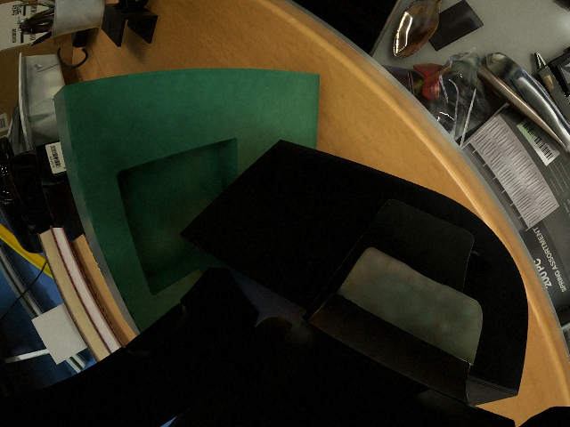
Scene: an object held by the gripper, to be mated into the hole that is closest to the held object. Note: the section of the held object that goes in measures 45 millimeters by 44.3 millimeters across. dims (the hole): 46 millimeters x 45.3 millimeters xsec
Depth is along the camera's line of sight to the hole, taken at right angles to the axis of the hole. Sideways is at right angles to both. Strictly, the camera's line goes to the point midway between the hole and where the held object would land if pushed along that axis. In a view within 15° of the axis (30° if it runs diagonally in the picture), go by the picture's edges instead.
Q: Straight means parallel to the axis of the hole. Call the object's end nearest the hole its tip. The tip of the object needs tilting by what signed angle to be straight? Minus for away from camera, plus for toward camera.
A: -10°

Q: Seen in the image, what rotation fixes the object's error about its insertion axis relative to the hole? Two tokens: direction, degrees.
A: clockwise 18

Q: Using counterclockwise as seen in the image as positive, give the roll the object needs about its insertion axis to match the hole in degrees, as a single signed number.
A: -18

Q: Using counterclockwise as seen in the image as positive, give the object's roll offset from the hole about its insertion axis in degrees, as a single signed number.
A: 18

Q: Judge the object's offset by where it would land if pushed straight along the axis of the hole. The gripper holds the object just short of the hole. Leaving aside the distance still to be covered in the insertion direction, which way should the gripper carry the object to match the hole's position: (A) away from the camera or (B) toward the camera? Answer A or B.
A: B

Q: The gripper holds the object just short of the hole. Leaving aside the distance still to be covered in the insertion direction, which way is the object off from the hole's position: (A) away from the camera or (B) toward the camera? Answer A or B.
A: A

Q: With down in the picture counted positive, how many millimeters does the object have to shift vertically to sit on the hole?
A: 4.3 mm

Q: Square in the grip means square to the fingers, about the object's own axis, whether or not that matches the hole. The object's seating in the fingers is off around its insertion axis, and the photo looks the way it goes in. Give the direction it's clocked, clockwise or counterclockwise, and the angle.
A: counterclockwise, 7°

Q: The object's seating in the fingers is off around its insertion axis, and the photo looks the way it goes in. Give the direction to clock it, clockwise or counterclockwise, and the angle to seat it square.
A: clockwise, 7°
